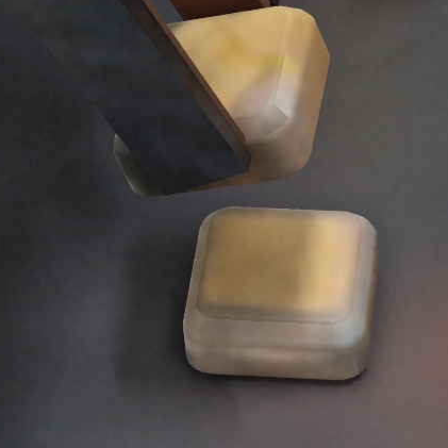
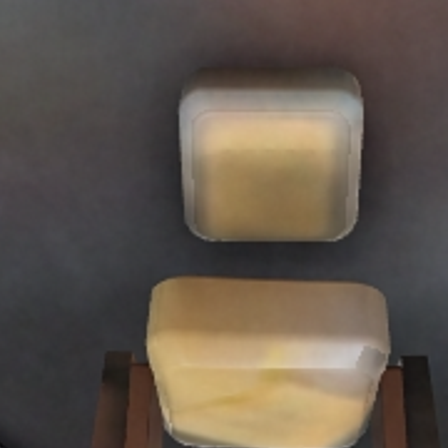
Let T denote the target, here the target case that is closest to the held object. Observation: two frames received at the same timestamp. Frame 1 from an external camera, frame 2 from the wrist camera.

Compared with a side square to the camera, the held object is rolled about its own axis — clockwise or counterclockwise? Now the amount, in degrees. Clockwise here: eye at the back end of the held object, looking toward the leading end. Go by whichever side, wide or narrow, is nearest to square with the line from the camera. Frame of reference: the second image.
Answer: clockwise, 1°
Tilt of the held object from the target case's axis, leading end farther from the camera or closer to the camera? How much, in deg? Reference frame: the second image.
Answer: closer, 16°
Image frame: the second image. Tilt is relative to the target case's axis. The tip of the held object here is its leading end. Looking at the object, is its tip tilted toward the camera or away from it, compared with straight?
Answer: toward
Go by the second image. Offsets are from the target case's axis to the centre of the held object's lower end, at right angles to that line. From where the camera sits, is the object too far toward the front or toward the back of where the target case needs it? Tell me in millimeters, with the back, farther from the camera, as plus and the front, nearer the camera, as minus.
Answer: +6.4 mm
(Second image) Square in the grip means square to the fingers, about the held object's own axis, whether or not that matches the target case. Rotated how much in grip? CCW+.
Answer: -2°
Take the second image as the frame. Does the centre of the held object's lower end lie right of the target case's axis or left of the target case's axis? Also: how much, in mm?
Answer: left, 0.2 mm
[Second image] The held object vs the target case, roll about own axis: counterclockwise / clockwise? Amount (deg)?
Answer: clockwise, 2°
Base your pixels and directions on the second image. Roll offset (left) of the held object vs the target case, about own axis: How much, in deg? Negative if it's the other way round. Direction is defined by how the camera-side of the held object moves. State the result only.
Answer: -2
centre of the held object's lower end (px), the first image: (233, 123)
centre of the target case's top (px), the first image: (279, 263)
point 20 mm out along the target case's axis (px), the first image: (273, 186)
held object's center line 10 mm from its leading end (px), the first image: (213, 82)
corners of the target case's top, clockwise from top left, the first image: (209, 202), (368, 209), (353, 327), (187, 319)
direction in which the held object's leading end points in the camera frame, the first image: [0.32, 0.70, 0.63]
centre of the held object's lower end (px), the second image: (266, 336)
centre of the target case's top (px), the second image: (270, 179)
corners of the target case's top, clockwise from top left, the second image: (186, 106), (356, 108), (347, 245), (193, 243)
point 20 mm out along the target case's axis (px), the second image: (269, 246)
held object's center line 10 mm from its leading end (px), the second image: (266, 393)
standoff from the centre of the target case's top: 35.0 mm
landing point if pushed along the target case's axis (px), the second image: (268, 208)
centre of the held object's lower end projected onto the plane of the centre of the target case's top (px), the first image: (245, 260)
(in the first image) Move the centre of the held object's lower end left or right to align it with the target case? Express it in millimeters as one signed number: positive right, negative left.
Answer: 6.2
